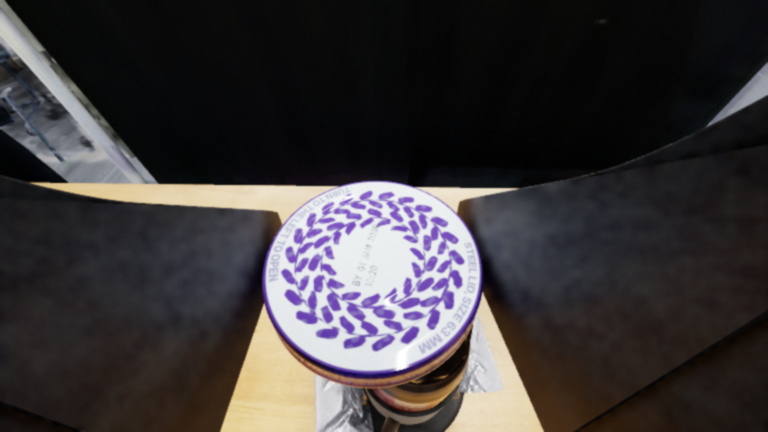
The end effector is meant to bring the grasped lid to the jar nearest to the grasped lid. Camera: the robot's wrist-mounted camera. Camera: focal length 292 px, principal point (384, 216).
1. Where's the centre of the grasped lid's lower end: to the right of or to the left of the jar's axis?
Left
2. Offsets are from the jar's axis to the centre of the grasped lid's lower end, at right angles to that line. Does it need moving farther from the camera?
Yes.
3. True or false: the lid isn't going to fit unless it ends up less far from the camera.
False
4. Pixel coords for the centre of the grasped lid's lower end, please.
(373, 270)
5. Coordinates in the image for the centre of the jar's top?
(418, 319)
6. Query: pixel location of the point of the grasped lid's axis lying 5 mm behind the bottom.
(373, 262)
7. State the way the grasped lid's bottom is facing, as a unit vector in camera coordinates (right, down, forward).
[0.01, 0.63, 0.77]
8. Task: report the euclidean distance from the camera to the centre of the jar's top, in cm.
17.5 cm
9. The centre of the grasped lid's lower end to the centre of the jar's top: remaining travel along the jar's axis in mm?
79.5 mm
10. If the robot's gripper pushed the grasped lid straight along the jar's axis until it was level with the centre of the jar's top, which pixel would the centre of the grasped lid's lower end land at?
(379, 341)
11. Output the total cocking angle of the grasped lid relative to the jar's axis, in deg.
1
